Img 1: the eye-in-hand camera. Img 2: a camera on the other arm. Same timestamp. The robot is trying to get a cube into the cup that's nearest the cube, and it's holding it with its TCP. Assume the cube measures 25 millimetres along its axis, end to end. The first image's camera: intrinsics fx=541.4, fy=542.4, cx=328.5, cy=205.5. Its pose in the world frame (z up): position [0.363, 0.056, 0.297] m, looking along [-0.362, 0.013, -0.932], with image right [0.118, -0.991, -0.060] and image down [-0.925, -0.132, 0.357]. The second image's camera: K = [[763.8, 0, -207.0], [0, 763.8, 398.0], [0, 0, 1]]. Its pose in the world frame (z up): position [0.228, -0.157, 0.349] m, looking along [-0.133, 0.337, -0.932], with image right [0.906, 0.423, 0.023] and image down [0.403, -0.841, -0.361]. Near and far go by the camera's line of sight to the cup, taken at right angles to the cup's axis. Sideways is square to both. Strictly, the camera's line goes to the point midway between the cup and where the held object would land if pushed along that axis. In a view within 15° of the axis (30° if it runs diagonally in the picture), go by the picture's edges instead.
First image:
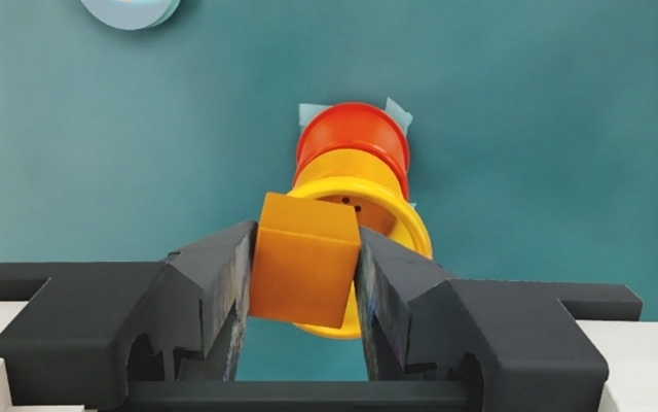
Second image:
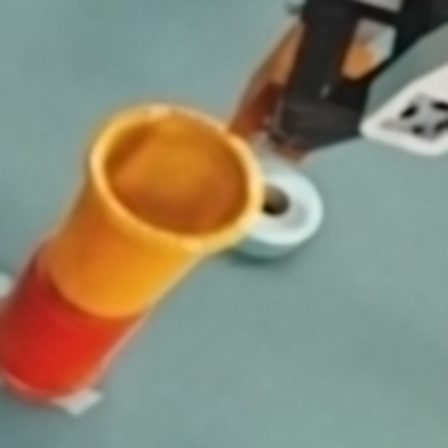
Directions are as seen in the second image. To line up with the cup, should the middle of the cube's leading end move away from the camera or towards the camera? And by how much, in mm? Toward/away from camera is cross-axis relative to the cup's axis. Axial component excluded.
towards, 17.0 mm
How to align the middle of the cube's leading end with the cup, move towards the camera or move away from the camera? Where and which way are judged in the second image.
towards
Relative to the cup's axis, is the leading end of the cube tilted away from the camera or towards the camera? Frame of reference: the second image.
away
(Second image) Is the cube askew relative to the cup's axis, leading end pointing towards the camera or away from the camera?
away
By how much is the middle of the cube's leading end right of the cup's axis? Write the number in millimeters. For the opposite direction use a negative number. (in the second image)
+14.0
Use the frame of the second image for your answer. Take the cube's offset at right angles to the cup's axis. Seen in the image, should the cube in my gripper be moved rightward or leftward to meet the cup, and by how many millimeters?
Leftward, 14.0 mm
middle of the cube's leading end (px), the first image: (303, 238)
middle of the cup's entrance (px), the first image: (342, 266)
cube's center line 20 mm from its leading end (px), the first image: (302, 271)
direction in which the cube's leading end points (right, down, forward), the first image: [-0.02, -0.36, 0.93]
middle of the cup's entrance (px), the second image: (175, 172)
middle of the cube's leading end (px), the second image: (273, 121)
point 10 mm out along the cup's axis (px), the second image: (189, 153)
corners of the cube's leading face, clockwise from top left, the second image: (249, 77), (323, 108), (298, 166), (223, 134)
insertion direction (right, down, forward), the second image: [-0.02, 0.36, 0.93]
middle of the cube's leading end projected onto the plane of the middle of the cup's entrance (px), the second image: (235, 164)
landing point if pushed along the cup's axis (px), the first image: (310, 210)
